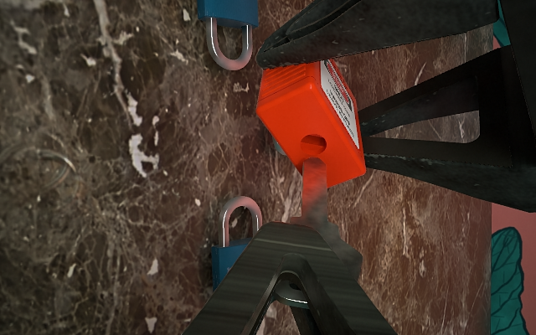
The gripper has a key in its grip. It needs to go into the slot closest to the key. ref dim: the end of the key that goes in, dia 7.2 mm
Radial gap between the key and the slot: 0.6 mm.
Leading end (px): [314, 159]
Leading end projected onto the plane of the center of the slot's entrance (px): [314, 156]
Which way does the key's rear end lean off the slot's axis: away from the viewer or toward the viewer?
Toward
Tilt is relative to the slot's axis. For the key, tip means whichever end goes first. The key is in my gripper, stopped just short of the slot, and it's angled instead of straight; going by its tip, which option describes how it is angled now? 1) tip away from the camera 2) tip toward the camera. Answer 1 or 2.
1
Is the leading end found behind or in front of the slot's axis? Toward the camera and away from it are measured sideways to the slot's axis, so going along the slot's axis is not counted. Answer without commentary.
Behind
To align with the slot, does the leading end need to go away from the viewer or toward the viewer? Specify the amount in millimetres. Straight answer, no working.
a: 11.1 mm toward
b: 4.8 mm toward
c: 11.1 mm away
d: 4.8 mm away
b
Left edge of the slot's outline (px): [299, 144]
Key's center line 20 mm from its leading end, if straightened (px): [315, 204]
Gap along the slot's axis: 1.6 mm
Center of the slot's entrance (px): [313, 144]
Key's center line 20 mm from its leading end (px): [314, 200]
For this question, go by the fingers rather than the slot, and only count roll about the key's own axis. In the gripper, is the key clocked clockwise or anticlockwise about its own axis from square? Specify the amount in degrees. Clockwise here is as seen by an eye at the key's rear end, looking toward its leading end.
2° anticlockwise
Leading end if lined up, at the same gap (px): [313, 147]
